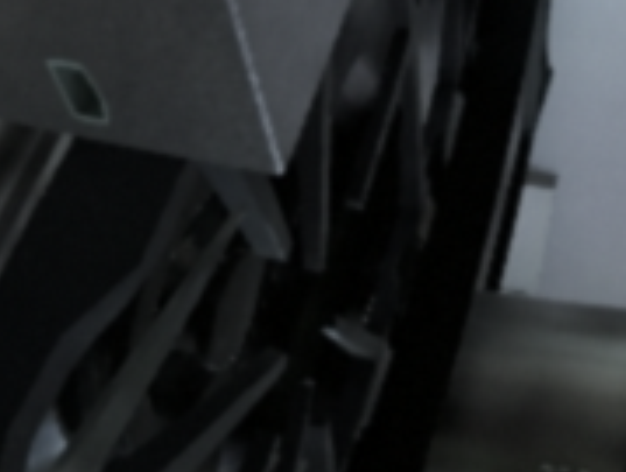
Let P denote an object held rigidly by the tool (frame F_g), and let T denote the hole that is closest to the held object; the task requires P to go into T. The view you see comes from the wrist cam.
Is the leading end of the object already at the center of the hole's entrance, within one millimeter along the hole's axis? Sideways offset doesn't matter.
No
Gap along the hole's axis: 12.4 mm
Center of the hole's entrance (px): x=81, y=93

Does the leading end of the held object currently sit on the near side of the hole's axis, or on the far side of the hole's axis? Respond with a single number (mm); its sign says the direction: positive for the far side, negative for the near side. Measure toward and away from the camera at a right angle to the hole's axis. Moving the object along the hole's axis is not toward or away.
-17.1
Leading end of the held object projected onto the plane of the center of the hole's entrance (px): x=287, y=97

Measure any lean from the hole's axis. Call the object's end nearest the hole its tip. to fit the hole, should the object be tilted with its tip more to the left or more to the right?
left

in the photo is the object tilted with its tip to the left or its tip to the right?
right

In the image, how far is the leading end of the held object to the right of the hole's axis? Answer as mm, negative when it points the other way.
19.5
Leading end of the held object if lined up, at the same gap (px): x=31, y=181
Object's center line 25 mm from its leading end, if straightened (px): x=135, y=452
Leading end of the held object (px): x=244, y=202
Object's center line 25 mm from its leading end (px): x=101, y=435
